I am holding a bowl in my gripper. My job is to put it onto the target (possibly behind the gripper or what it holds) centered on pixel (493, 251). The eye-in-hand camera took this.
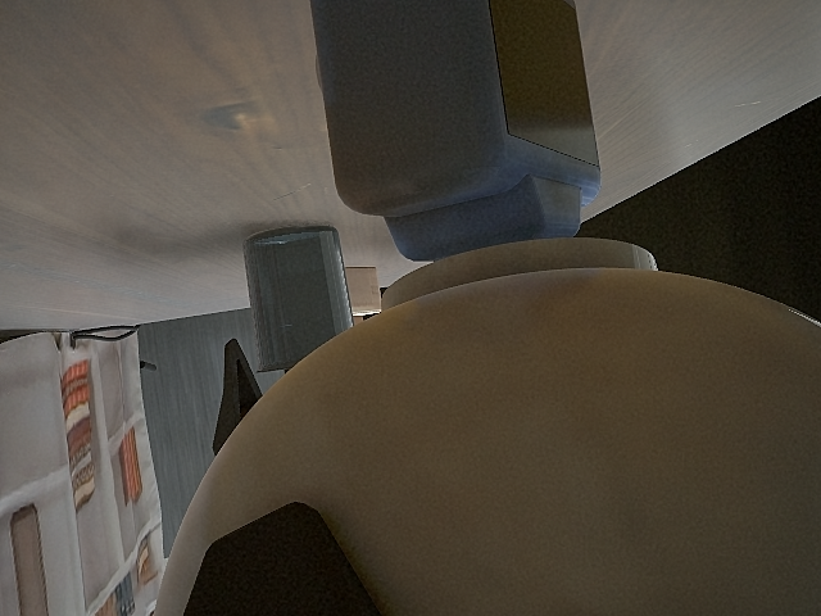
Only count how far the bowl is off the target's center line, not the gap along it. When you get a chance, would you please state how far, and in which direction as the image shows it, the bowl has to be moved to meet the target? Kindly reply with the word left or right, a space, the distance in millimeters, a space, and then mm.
left 3.2 mm
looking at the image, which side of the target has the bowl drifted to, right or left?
right
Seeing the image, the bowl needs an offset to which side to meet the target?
The left
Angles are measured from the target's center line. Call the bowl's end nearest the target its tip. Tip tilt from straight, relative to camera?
15° away from the camera.
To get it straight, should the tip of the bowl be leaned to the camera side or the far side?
Lean it 15° to the camera side.
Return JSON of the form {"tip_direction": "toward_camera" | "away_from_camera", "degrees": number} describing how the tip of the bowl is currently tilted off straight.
{"tip_direction": "away_from_camera", "degrees": 15}
